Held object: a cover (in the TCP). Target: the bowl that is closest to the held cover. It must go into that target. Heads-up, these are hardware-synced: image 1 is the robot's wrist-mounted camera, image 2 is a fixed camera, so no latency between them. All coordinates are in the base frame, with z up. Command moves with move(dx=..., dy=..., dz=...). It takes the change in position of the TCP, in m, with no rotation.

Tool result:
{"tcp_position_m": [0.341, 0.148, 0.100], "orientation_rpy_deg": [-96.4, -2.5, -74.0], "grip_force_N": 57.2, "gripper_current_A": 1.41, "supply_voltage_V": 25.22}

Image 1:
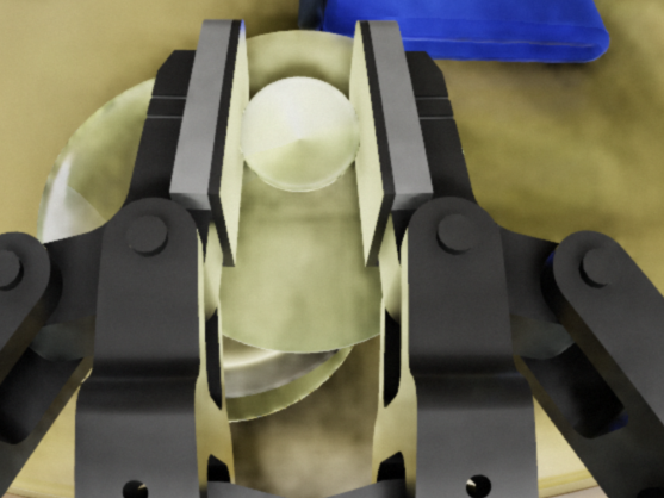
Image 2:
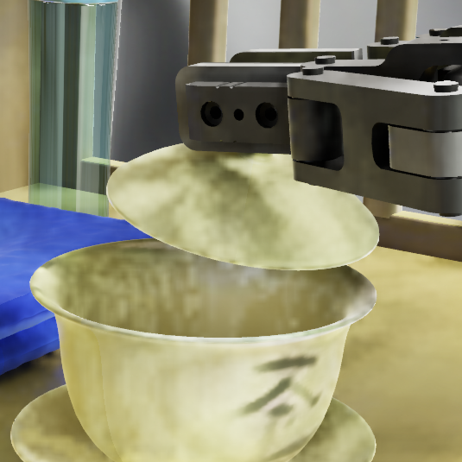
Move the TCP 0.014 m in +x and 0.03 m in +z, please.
move(dx=0.014, dy=0.000, dz=0.030)
